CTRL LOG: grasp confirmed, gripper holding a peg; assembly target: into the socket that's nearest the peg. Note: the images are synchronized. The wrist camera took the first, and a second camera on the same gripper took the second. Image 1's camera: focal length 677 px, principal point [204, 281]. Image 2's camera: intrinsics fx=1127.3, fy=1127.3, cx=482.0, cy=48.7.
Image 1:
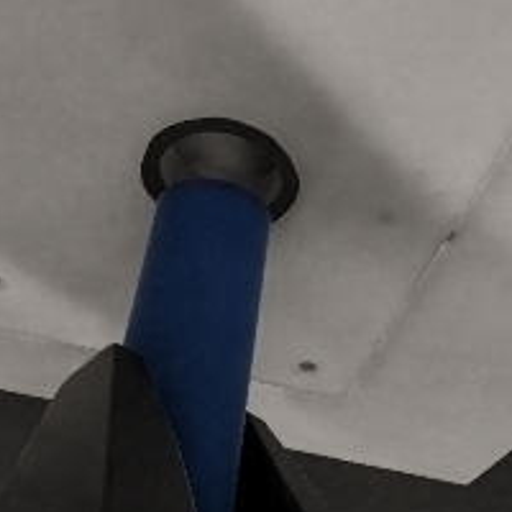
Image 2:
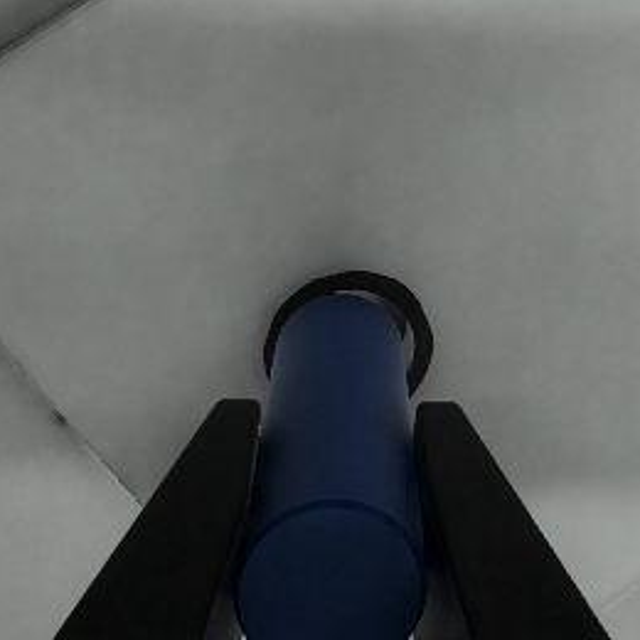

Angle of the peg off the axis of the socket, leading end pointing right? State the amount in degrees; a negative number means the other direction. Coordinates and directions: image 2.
4
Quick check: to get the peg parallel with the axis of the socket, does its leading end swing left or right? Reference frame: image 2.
Left
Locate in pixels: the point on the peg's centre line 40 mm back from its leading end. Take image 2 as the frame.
[334, 529]
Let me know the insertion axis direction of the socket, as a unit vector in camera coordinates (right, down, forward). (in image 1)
[0.17, -0.79, 0.59]
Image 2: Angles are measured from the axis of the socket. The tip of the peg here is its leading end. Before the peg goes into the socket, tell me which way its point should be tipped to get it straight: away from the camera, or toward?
Toward
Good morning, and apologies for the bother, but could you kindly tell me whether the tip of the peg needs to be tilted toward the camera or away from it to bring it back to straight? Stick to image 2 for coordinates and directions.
Toward
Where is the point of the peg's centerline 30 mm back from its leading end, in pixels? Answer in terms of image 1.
[175, 418]
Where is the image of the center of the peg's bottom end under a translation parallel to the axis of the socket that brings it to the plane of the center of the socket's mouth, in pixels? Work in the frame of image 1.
[218, 191]
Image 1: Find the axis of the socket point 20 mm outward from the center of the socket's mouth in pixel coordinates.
[194, 295]
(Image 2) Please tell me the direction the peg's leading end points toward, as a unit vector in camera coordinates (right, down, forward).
[-0.11, -0.13, 0.98]
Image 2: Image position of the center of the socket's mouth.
[349, 351]
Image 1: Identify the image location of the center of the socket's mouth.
[219, 180]
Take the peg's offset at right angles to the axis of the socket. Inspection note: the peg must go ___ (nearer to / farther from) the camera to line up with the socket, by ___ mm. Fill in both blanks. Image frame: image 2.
Farther from, 2.0 mm
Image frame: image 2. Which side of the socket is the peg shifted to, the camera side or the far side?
The camera side, 2.0 mm.
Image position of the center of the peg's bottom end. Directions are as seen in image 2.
[339, 353]
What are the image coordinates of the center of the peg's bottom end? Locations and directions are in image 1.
[213, 212]
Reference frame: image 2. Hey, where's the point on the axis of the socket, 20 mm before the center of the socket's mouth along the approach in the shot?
[361, 433]
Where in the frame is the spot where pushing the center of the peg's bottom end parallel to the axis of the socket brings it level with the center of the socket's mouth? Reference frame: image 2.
[337, 339]
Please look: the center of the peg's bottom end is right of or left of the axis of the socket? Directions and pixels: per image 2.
Left
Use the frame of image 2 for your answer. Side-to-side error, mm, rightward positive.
-1.2 mm
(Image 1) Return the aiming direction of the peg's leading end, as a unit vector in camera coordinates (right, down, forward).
[0.16, -0.85, 0.50]
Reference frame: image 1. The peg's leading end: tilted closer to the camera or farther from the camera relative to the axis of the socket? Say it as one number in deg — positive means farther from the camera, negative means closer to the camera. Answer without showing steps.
-6
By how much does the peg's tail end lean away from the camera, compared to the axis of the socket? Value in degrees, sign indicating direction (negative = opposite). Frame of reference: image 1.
6
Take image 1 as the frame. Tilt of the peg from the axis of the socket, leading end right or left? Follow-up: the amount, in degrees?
Left, 1°
